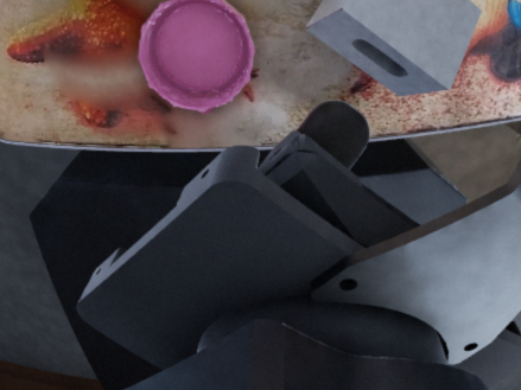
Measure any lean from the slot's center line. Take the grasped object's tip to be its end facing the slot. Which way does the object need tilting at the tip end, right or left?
Left
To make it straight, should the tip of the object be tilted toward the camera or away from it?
The tip should be tilted 6° away from the camera.
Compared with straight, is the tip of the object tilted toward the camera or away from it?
The tip is tilted 6° toward the camera.
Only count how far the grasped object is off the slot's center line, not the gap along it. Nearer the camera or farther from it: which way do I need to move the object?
Farther from it.
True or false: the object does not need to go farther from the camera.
False
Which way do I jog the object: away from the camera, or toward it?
away
